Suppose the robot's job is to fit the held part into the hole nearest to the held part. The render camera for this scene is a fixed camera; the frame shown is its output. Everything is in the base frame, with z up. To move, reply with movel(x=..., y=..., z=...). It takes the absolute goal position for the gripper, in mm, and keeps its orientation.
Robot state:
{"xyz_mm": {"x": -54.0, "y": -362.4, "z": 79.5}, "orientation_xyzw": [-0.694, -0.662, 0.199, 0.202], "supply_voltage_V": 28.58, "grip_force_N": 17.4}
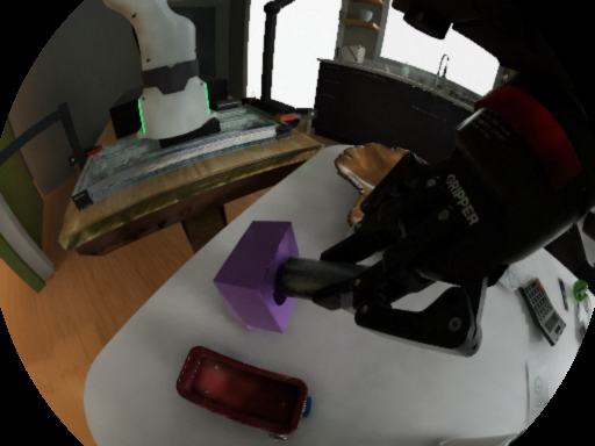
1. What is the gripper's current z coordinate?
79.5 mm
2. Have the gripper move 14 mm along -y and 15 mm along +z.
movel(x=-54.0, y=-376.4, z=94.5)
